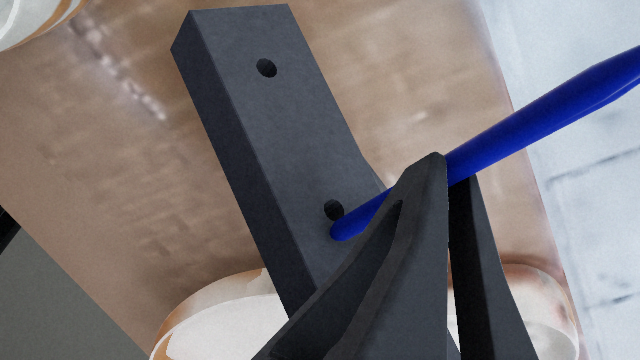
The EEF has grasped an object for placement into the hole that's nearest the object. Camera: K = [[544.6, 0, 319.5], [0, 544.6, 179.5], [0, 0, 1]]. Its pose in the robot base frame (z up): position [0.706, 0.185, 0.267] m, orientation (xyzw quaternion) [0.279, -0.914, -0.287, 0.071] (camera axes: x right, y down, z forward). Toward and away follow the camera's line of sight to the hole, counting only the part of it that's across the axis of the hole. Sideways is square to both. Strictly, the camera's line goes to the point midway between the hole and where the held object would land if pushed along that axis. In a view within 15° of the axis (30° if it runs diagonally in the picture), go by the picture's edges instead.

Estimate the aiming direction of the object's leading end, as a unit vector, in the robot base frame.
[-0.05, 0.87, -0.49]
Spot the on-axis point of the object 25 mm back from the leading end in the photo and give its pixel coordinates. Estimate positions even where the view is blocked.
(371, 213)
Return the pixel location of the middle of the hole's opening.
(334, 210)
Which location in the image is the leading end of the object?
(336, 233)
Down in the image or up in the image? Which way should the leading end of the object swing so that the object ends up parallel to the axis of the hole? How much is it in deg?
1° down
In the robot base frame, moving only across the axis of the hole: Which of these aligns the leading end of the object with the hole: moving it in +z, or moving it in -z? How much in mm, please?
7.9 mm -z
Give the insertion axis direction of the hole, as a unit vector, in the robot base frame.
[0.00, 0.91, -0.42]
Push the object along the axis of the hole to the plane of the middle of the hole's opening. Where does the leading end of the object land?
(335, 233)
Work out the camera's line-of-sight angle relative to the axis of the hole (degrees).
38
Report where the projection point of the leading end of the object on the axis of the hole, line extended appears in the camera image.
(335, 209)
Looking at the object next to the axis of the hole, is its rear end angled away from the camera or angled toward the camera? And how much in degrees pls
6° toward
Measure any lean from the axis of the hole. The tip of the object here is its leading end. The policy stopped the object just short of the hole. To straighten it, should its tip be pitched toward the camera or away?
Its tip should be pitched toward the camera.
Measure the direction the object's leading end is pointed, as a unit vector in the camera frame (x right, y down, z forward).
[-0.42, 0.33, 0.84]
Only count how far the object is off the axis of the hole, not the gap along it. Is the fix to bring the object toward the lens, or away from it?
Away from the lens, 5.4 mm.
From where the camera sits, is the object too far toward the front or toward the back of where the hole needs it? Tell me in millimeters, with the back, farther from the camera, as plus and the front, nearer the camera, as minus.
-5.4 mm
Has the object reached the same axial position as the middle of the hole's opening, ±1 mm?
yes
